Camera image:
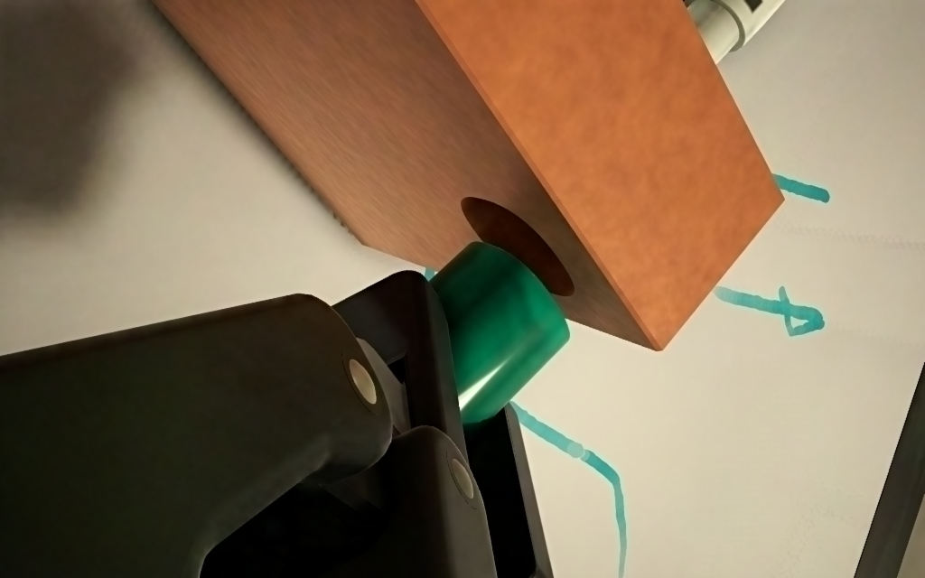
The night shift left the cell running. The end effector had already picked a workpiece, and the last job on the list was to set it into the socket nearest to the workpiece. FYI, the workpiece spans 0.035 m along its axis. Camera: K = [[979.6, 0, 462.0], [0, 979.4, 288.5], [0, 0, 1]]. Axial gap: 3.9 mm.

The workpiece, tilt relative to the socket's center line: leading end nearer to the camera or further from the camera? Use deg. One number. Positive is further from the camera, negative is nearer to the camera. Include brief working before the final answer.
Leading end at [519, 291]
10 mm back along its center line: [469, 339]
If it were straight, that would be at [473, 343]
The difference has a component of 0.5 px nearer to the camera
At about 1.58 px/mm, that's 0.5 / 1.58 = 0.3 mm
Its rear end leans asin(0.3 / 10) = 2° that way, so its leading end points further from the camera
Final answer: +2
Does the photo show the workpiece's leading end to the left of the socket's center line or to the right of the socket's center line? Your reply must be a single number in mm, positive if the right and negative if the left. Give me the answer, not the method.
+4.4
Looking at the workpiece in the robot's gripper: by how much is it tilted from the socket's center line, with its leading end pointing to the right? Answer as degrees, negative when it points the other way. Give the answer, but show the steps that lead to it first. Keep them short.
Leading end at [519, 291]
10 mm back along its center line: [469, 339]
If it were straight, that would be at [473, 343]
The difference has a component of 5.7 px to the left
At about 7.3 px/mm, that's 5.7 / 7.3 = 0.8 mm
Its rear end leans asin(0.8 / 10) = 5° that way, so its leading end points to the right
Final answer: +5
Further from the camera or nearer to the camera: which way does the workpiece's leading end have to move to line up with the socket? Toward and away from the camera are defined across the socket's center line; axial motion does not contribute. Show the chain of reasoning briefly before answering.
Leading end at [519, 291], socket at [516, 247]
Gap along the axis ≈ 3.9 mm
Pushed straight in, it lands at [537, 270]
Its miss has a component of 3.9 px further from the camera
Scale that way ≈ 2.24 px/mm
Offset = 3.9 / 2.24 = 1.7 mm
Final answer: Nearer
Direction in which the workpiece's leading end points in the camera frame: [0.70, -0.66, 0.28]
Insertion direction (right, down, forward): [0.65, -0.72, 0.25]
